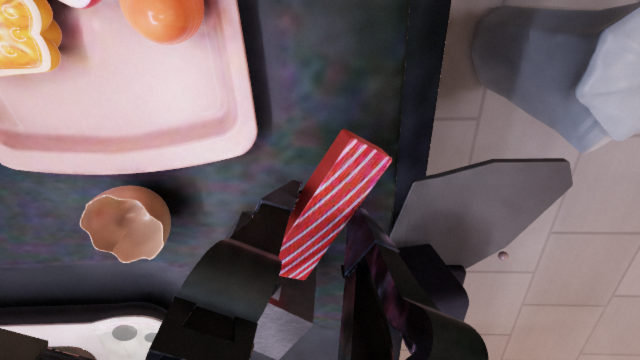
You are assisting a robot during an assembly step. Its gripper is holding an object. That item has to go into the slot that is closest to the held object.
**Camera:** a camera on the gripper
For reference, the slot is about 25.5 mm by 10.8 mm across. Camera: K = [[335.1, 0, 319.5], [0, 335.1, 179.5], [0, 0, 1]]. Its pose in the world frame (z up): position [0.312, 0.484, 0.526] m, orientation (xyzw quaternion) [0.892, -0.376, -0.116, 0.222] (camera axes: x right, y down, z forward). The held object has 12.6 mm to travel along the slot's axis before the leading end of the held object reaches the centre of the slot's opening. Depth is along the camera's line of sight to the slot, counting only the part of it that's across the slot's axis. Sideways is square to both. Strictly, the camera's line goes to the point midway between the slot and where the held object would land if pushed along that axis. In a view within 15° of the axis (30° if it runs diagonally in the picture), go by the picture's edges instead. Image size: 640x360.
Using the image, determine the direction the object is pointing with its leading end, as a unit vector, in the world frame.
[-0.97, -0.20, 0.15]
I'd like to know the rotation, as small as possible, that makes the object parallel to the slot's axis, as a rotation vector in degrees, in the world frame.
[2, -9, -1]
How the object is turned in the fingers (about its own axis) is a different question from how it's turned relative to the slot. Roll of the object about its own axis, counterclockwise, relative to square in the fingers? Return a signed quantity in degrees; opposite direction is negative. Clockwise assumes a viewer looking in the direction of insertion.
+19
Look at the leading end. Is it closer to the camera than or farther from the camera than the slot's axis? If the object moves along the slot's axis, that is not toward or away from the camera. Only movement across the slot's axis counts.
Farther
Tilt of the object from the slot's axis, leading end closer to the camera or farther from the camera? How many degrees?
8 degrees closer
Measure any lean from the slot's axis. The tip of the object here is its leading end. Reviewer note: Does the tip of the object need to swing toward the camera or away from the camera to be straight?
The tip needs to swing 8° away from the camera.
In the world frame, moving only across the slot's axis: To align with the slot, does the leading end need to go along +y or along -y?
+y
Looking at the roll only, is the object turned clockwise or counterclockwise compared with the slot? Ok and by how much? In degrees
22 degrees counterclockwise
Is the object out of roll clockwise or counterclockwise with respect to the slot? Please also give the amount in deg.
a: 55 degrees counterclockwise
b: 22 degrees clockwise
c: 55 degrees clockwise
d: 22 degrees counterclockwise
d
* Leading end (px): (281, 269)
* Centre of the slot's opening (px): (258, 281)
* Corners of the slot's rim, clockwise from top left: (238, 262), (282, 284), (278, 300), (232, 278)
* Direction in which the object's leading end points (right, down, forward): [-0.53, 0.80, 0.29]
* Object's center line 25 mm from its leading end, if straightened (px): (308, 236)
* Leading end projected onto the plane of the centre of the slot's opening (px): (269, 284)
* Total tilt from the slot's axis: 9 degrees
